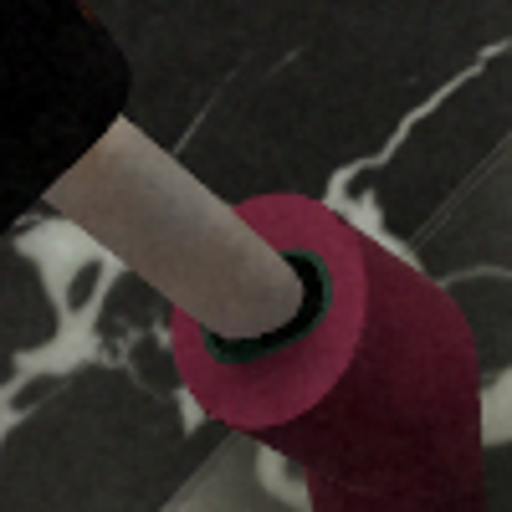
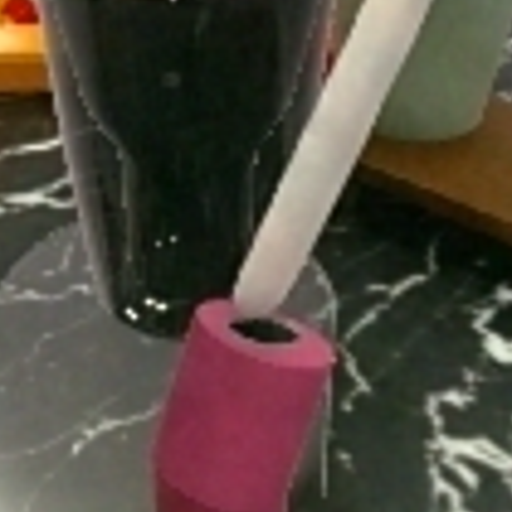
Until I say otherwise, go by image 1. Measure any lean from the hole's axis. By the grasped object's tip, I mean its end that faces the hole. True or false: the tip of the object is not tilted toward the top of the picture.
True
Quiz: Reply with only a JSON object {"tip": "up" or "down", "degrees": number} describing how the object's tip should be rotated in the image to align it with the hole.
{"tip": "up", "degrees": 6}
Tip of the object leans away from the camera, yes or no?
No
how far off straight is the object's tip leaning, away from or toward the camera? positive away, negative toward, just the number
-6°
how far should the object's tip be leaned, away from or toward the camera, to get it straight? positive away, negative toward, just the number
+6°
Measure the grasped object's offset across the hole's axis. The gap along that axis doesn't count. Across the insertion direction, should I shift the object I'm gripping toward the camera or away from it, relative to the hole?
I should shift it away from the camera.
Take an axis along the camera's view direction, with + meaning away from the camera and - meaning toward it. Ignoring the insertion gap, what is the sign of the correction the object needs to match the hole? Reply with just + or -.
+
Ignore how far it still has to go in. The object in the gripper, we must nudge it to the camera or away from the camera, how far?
Away from the camera, 3.9 mm.
